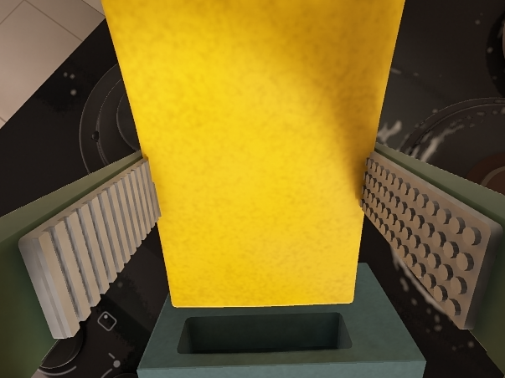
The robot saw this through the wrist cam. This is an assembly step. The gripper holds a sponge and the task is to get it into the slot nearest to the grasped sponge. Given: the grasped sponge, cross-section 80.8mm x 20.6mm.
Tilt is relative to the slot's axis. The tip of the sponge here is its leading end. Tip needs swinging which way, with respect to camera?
Toward the camera.
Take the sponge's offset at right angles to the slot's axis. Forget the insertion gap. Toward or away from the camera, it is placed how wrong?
Too much toward the camera
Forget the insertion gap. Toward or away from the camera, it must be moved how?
Away from the camera
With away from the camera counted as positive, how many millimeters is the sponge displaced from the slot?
-2.0 mm
